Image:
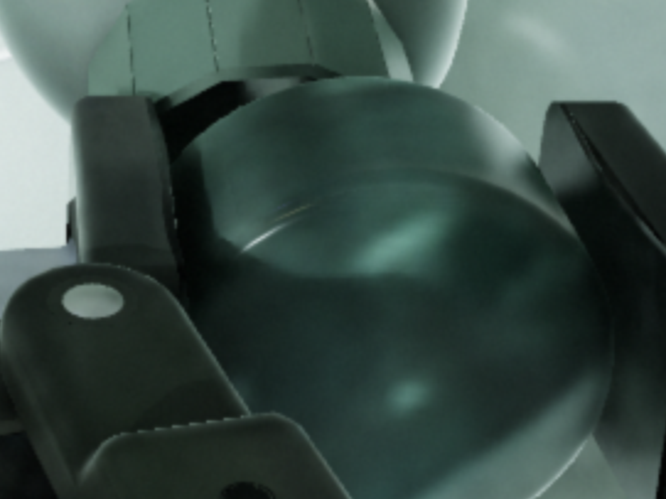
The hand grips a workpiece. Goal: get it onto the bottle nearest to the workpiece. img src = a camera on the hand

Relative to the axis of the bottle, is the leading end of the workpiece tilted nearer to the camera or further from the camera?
Further

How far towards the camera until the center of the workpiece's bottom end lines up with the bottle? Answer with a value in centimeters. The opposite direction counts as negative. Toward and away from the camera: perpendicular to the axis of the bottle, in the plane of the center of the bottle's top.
0.19

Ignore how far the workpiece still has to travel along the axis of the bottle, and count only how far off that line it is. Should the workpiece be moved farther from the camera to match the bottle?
No

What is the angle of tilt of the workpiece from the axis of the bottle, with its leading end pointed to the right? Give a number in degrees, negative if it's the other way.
-3.3

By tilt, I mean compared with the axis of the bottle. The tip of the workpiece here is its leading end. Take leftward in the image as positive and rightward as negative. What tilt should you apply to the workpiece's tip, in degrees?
-3.3°

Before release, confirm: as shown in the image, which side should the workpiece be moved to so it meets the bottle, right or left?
Left

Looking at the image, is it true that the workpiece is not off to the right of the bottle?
No
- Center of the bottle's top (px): (264, 207)
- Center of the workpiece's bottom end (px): (343, 248)
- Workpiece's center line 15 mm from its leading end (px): (374, 331)
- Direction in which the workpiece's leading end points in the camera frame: [-0.02, -0.38, 0.92]
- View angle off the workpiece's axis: 29.5°
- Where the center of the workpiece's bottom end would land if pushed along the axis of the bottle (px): (334, 210)
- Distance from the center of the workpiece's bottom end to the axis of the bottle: 0.66 cm
